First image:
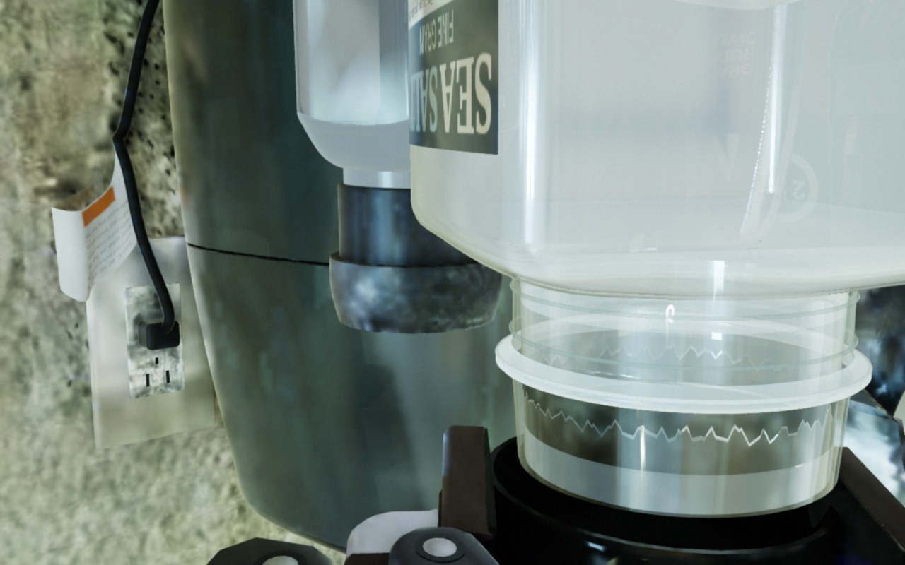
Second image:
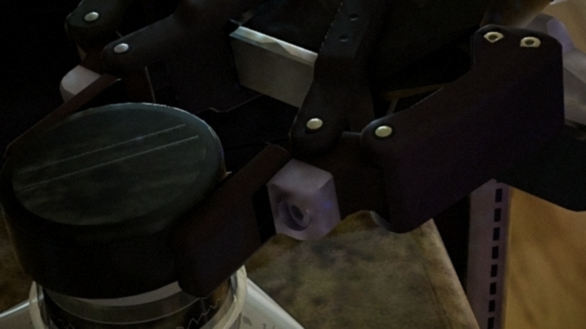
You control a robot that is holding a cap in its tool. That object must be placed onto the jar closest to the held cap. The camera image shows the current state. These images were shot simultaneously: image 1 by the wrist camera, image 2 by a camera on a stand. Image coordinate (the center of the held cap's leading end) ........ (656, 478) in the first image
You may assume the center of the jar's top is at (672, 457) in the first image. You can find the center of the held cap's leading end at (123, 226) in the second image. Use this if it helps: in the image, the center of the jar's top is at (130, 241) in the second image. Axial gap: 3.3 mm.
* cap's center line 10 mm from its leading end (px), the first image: (650, 538)
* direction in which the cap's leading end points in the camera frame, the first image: [0.06, -0.98, -0.17]
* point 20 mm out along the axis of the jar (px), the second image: (120, 179)
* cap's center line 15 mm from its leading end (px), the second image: (112, 178)
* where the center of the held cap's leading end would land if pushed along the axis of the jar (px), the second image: (125, 236)
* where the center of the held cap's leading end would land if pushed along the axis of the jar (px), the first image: (657, 458)
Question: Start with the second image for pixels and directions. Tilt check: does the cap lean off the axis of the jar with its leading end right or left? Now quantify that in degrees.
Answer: right, 3°
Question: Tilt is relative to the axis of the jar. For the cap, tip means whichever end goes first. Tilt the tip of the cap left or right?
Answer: Left
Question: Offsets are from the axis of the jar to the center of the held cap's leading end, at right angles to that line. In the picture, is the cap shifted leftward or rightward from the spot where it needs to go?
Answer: It's shifted leftward.
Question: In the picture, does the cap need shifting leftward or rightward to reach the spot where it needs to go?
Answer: It needs shifting rightward.
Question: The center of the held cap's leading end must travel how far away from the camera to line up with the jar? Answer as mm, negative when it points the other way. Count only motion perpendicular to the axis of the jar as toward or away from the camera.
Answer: -2
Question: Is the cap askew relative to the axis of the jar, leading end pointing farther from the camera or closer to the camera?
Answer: closer
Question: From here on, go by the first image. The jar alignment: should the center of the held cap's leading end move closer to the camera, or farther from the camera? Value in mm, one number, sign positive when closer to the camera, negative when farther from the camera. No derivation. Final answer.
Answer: -1
